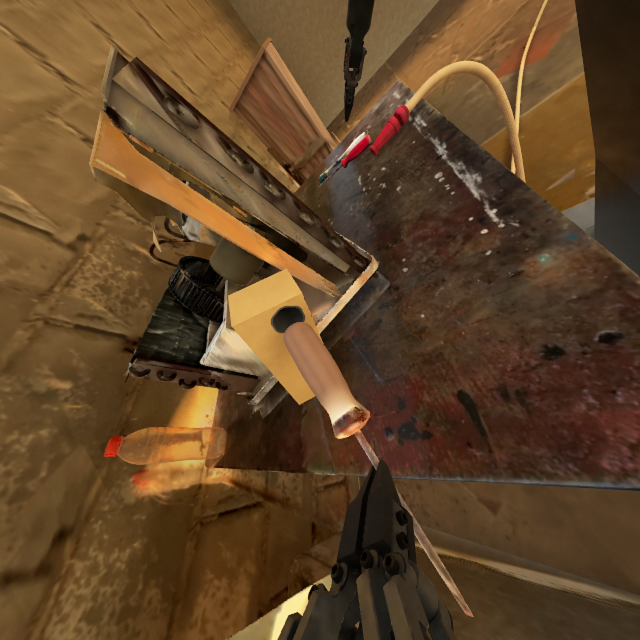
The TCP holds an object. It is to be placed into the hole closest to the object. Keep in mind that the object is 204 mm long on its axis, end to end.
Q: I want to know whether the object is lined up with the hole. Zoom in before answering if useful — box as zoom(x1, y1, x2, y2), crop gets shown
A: zoom(200, 280, 370, 450)
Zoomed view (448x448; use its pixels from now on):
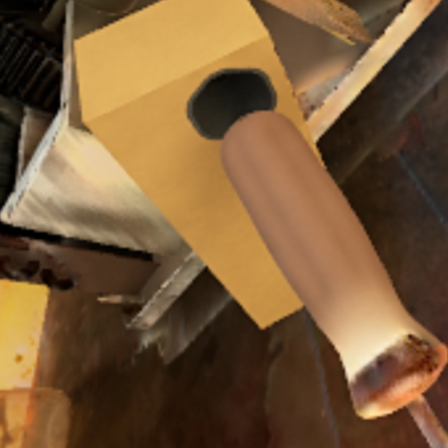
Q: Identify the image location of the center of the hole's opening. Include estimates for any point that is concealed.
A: (233, 105)
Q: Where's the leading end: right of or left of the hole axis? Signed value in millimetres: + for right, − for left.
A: +2
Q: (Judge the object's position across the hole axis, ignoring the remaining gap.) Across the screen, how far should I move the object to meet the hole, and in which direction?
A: 2 mm to the left
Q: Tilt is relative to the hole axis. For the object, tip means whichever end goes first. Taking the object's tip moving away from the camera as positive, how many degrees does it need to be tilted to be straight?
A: 17°
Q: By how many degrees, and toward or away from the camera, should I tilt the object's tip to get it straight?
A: 17 degrees, away from the camera.
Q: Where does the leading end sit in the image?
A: (248, 128)
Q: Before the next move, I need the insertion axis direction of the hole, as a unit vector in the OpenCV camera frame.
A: [-0.38, -0.59, 0.71]
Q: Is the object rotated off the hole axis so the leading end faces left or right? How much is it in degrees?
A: Left, 6°
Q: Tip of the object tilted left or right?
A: Left
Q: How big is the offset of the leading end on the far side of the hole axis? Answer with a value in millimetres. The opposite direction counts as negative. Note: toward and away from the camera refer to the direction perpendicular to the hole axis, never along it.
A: -1
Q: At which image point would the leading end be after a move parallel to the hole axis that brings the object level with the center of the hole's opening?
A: (236, 102)
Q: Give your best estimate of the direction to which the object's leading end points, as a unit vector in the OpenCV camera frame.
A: [-0.52, -0.72, 0.47]
